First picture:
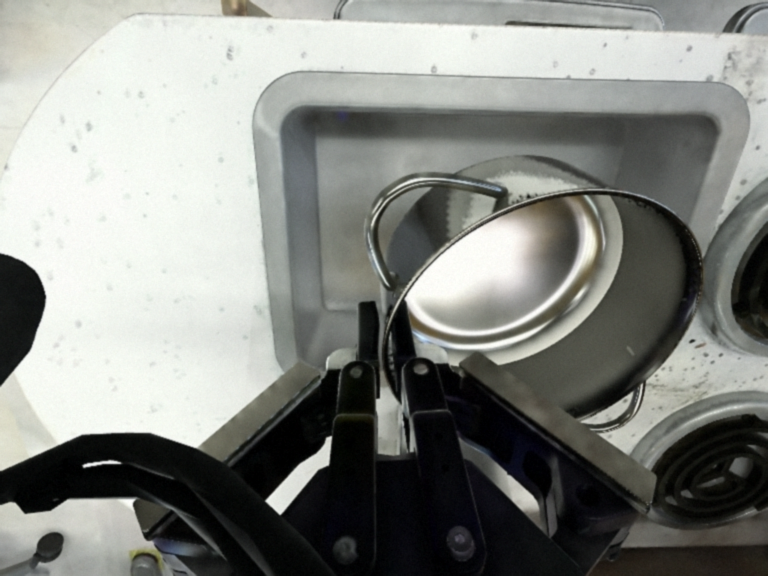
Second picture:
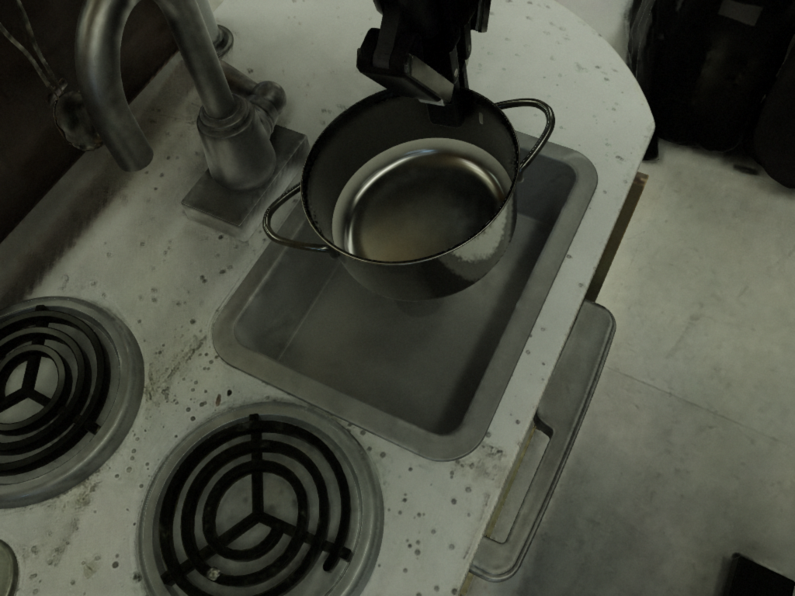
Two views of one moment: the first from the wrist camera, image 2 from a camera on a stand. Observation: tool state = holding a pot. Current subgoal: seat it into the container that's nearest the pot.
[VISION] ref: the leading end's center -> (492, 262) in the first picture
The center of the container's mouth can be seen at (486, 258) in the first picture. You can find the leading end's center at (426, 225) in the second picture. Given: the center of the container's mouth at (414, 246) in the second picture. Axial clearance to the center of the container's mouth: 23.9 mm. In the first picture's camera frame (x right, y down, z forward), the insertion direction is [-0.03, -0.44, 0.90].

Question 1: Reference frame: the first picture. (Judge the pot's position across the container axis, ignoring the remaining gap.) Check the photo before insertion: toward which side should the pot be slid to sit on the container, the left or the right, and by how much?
The right, 3.7 mm
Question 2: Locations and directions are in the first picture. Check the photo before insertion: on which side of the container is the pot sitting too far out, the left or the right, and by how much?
The left, 3.7 mm
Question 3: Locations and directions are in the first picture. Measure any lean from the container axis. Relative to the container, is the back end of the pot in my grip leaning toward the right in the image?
Yes
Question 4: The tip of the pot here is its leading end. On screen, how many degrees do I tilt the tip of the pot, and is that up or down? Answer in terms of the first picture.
8.7°, down
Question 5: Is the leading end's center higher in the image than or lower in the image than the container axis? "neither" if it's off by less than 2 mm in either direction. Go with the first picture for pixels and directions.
higher
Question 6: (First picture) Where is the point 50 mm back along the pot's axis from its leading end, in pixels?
(531, 323)
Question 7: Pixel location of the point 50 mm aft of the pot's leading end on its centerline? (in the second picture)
(410, 178)
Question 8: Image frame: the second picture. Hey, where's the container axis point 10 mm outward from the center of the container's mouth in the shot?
(414, 238)
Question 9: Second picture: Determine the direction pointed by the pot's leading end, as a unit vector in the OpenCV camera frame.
[0.22, 0.46, 0.86]
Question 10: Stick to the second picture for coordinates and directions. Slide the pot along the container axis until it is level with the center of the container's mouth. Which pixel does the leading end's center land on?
(426, 246)
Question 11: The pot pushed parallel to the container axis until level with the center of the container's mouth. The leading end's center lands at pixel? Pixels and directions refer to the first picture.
(481, 246)
